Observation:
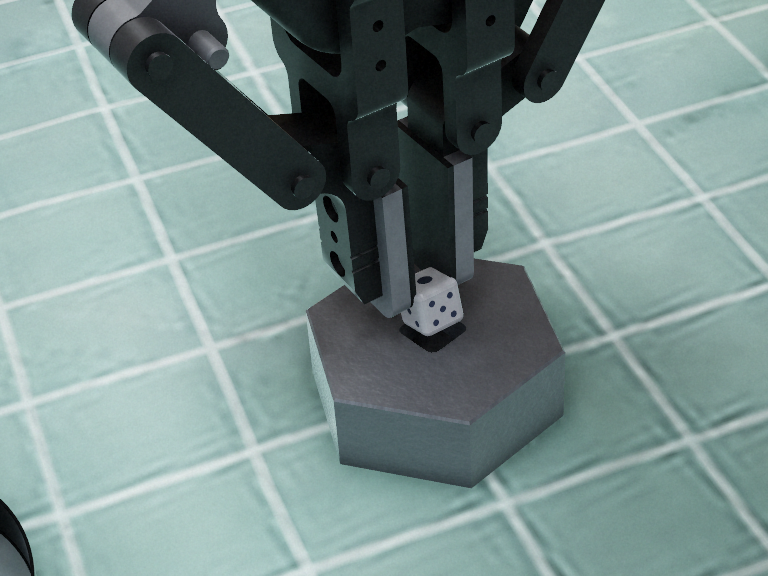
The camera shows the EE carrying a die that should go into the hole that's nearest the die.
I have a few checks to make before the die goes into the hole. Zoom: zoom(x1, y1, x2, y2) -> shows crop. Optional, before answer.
zoom(350, 230, 490, 370)
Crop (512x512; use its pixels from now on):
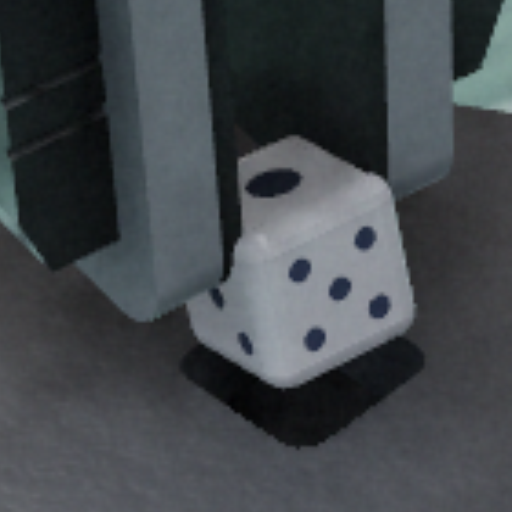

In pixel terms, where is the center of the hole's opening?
[302, 362]

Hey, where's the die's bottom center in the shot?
[307, 337]

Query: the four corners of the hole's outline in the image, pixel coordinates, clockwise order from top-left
[167, 365], [302, 271], [438, 359], [302, 457]

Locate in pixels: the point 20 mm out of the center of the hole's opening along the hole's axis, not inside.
[292, 129]

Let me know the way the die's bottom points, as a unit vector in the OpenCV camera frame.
[0.20, 0.87, 0.46]

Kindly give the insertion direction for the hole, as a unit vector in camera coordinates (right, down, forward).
[0.05, 0.74, 0.67]

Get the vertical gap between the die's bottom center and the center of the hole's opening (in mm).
2.1 mm

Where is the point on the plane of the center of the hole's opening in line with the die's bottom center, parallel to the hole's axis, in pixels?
[308, 362]

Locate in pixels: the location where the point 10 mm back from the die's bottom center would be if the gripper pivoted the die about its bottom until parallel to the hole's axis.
[302, 222]

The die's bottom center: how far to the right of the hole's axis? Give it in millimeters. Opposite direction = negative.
0.4

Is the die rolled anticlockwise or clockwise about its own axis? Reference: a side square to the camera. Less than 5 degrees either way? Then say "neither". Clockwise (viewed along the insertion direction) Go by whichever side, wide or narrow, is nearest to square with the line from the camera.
Anticlockwise

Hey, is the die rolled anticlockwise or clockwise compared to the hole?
Clockwise

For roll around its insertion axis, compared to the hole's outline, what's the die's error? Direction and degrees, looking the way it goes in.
Clockwise 9.7°

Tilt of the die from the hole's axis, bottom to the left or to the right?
Right

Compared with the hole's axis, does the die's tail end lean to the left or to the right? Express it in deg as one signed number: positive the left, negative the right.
8.5

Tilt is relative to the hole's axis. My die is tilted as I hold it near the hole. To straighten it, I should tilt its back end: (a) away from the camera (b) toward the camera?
b

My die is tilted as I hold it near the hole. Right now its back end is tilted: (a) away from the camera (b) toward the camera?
a
